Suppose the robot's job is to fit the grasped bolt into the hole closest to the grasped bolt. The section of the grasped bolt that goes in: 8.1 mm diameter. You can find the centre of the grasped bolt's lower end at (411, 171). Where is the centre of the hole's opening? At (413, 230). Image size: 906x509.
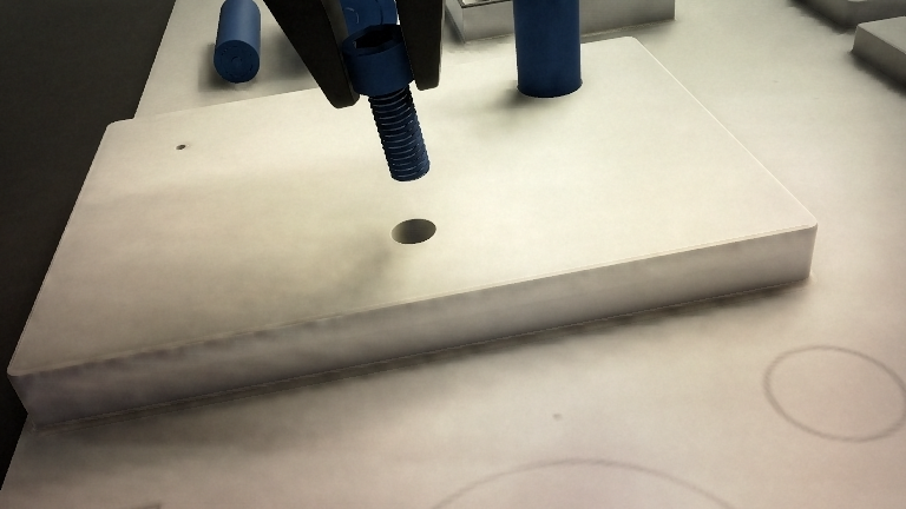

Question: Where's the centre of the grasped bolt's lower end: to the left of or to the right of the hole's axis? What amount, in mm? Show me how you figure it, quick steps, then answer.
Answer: Leading end at (411, 171), hole at (413, 230)
Gap along the axis ≈ 11.3 mm
Pushed straight in, it lands at (418, 219)
Its miss has a component of 7.0 px to the right
Scale that way ≈ 4.92 px/mm
Offset = 7.0 / 4.92 = 1.4 mm
Answer: 1.4 mm right

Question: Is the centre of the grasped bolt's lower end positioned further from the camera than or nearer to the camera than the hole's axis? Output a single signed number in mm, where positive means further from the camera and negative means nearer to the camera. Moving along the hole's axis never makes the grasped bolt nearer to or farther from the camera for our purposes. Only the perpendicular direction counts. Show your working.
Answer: Leading end at (411, 171), hole at (413, 230)
Gap along the axis ≈ 11.3 mm
Pushed straight in, it lands at (418, 219)
Its miss has a component of 10.8 px further from the camera
Scale that way ≈ 2.63 px/mm
Offset = 10.8 / 2.63 = 4.1 mm
Answer: 4.1

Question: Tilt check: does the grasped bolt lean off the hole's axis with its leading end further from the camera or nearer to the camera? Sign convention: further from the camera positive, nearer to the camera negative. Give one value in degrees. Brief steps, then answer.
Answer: If it were straight, the grasped bolt would be seen about 61° from end-on
It's seen about 58° from end-on
Its back end leans 61 - 58 = 3° nearer to the camera, so its leading end points further from the camera
Answer: 3

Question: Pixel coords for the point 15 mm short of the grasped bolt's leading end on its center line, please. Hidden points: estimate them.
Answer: (392, 105)

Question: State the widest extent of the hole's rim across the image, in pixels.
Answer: 45

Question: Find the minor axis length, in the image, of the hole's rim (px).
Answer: 24

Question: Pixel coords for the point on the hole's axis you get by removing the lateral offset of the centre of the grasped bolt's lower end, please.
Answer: (405, 182)
